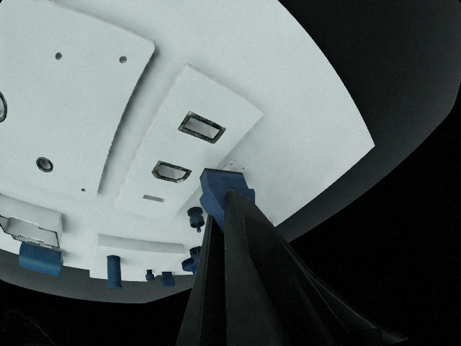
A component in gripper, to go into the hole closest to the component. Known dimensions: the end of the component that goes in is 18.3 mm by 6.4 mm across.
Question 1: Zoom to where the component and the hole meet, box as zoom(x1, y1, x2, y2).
zoom(120, 90, 250, 220)
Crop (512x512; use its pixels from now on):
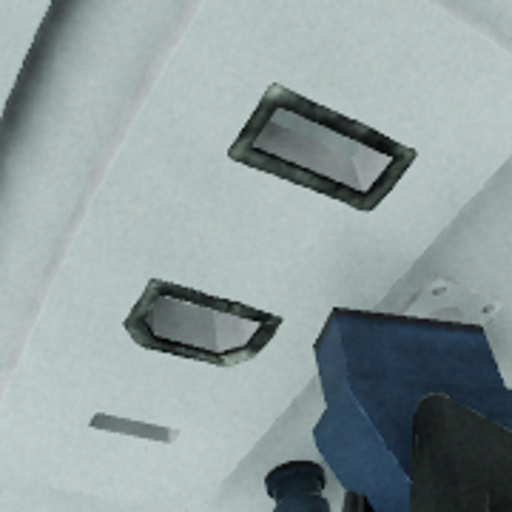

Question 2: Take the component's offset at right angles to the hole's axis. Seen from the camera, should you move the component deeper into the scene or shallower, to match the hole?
Shallower

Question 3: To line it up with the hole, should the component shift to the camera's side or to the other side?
the camera's side

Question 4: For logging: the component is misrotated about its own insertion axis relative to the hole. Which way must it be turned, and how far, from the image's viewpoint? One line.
clockwise 12 degrees

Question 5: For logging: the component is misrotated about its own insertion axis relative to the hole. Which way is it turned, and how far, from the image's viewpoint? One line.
counterclockwise 12 degrees

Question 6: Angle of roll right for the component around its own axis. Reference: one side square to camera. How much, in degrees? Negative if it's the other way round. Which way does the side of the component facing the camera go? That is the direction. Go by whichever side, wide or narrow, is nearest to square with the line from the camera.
36

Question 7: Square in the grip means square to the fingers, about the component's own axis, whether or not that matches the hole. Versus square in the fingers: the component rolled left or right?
Left

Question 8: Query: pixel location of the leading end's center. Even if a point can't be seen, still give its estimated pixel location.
(399, 335)

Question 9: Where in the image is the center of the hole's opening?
(325, 154)

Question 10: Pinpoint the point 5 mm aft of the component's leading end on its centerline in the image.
(410, 371)

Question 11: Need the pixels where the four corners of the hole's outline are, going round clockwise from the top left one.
(278, 105), (397, 160), (366, 198), (248, 149)

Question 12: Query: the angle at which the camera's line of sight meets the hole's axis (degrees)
37

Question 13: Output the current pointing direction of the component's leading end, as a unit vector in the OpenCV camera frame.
[-0.26, -0.76, 0.60]

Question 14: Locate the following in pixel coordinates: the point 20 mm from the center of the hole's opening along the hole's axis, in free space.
(354, 255)

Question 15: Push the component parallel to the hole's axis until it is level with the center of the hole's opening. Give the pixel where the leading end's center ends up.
(346, 168)
